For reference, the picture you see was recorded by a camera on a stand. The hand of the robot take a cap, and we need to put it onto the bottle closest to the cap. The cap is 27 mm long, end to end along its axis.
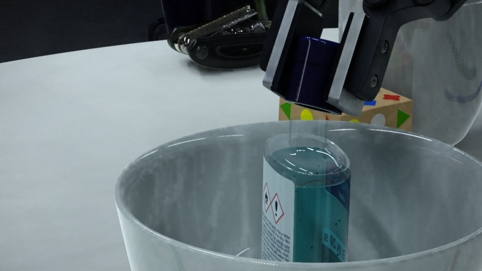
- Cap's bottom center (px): [312, 108]
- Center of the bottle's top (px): [307, 143]
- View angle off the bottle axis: 70.0 deg

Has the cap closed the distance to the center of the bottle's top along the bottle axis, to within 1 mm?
No
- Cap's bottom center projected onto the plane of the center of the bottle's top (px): [311, 141]

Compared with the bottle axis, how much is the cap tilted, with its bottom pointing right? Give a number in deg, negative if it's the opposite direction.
-12.6

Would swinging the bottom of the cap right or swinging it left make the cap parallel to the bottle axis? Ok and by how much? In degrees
12.6 deg right

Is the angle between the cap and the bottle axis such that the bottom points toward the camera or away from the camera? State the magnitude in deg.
22.0 deg toward

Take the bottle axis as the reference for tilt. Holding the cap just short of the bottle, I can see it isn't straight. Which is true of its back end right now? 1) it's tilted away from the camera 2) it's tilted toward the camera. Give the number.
1
